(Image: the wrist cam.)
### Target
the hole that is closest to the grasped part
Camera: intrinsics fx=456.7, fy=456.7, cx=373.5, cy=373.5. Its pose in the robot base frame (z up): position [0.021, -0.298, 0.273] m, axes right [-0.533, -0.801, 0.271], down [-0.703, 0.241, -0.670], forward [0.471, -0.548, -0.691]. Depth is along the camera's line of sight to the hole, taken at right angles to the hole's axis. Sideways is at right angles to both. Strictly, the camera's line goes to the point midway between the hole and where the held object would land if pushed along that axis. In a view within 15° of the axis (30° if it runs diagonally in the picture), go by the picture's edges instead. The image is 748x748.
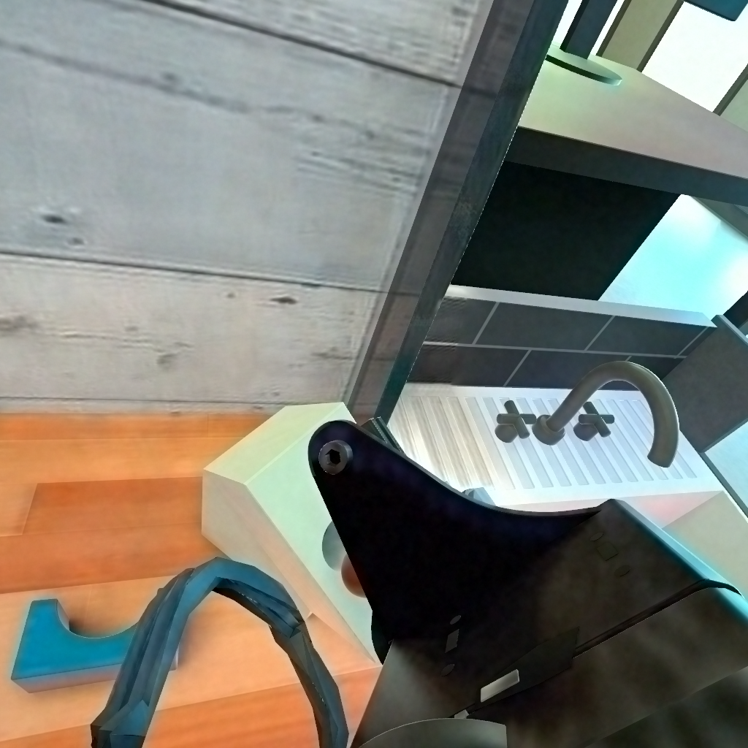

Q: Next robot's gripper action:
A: Tilt the grasped part's rear end 23° toward the bottom of the picture and 6° to the near side, pivoting on its leading end. Shift the grasped part 9 mm toward the top of the picture. Then slide it straight in.
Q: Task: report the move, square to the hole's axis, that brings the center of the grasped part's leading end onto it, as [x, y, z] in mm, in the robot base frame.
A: [4.4, -6.5, 3.5]
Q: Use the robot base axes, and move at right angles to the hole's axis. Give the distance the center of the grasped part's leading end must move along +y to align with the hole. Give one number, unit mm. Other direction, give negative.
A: -7
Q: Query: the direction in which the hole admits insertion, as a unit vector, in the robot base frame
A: [0.62, 0.00, -0.78]
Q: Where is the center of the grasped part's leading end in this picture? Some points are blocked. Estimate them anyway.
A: (355, 571)
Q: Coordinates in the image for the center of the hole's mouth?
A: (348, 541)
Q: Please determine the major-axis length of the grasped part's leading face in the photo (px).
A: 48 px
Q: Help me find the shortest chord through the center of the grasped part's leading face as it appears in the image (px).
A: 31 px
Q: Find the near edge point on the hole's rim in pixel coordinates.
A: (325, 530)
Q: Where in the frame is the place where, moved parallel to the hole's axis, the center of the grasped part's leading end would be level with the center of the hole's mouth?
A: (338, 562)
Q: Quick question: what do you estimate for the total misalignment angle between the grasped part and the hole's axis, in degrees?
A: 24°
